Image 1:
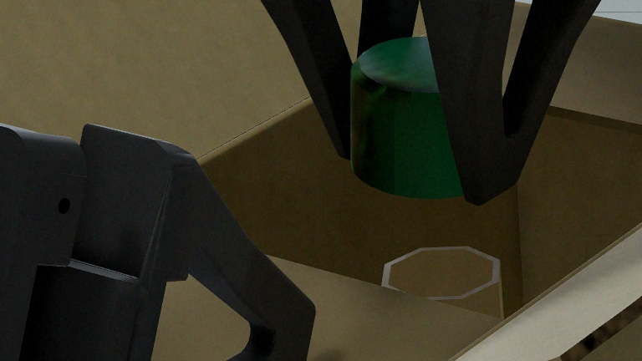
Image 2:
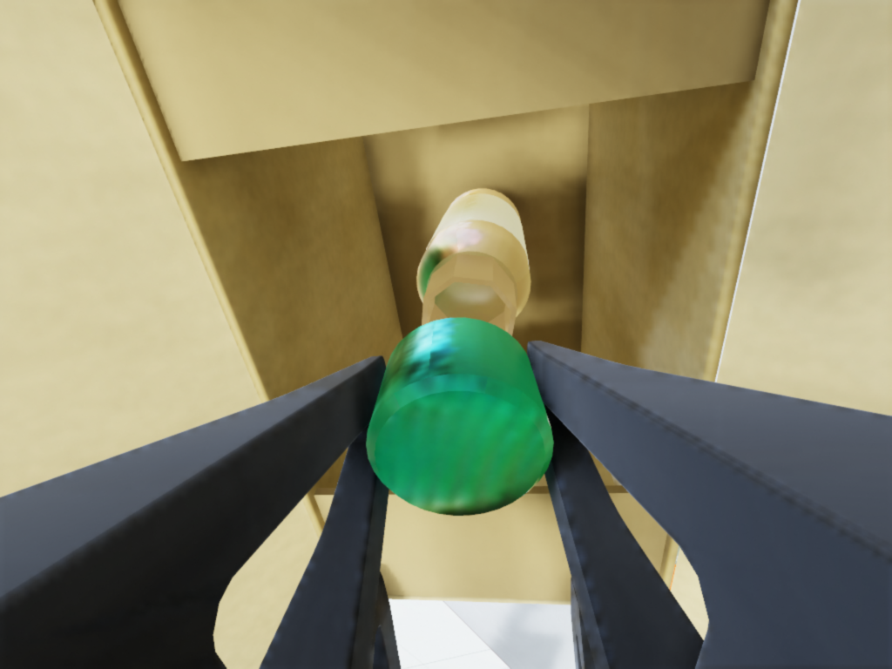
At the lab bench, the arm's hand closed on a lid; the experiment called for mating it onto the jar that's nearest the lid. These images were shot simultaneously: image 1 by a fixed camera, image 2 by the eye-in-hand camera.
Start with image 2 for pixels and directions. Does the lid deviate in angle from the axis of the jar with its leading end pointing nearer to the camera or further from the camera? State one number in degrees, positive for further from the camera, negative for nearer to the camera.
2
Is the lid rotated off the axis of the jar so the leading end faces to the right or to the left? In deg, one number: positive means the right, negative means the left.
-5
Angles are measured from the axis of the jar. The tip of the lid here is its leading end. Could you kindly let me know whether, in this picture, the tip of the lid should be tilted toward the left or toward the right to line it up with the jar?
The tip should be tilted toward the right.
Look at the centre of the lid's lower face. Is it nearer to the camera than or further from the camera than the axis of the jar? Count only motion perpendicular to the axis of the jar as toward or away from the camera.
Further
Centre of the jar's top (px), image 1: [440, 272]
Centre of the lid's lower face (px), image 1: [425, 164]
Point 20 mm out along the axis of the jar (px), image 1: [434, 187]
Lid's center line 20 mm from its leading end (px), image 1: [427, 77]
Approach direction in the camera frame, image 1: [0.08, 0.91, 0.41]
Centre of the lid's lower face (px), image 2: [459, 382]
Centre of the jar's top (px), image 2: [467, 321]
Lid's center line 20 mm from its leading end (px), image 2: [461, 447]
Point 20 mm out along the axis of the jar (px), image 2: [462, 361]
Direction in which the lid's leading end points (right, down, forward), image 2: [0.01, -0.45, 0.89]
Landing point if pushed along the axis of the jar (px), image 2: [465, 327]
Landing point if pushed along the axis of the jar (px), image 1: [433, 274]
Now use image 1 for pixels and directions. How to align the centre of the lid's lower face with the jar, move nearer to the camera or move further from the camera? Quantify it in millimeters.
Further, 1 mm
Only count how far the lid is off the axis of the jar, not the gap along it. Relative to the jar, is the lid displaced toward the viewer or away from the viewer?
Toward the viewer
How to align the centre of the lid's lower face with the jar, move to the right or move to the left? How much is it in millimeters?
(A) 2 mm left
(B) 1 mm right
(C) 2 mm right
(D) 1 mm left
C
